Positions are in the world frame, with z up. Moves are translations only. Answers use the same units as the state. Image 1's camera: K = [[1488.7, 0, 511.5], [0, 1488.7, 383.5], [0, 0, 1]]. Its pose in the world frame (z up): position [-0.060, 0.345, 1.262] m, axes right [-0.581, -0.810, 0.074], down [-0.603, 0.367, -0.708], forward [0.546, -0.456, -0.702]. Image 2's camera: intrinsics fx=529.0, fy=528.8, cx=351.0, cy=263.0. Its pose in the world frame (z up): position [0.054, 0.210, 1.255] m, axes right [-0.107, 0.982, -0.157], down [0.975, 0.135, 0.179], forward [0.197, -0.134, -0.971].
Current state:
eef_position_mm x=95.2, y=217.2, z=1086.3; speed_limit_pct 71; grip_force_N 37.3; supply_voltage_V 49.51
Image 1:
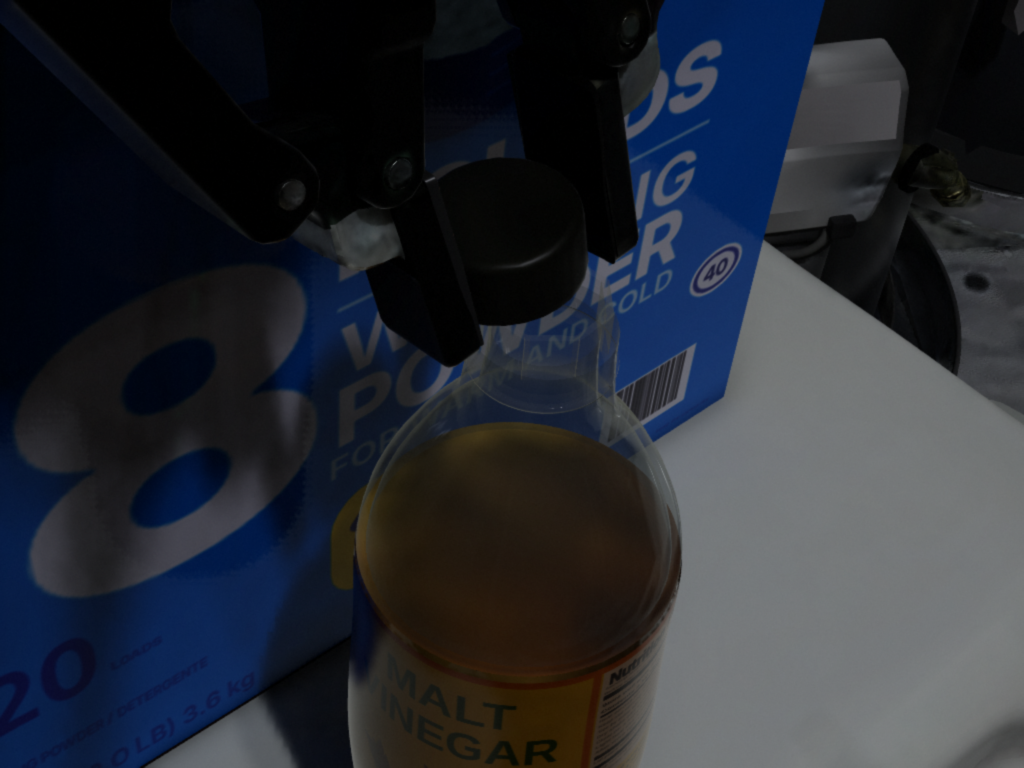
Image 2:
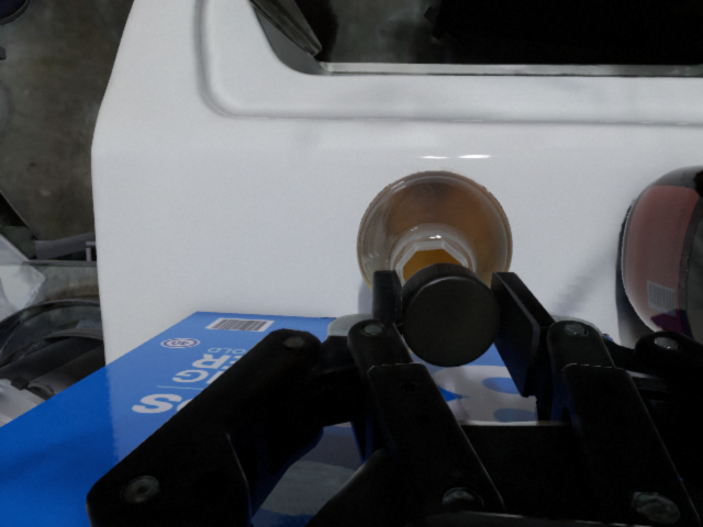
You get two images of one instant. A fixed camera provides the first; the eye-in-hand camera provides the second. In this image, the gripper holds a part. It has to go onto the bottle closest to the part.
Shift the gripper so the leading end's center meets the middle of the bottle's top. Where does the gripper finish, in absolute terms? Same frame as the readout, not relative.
x=87.6, y=212.8, z=1082.6
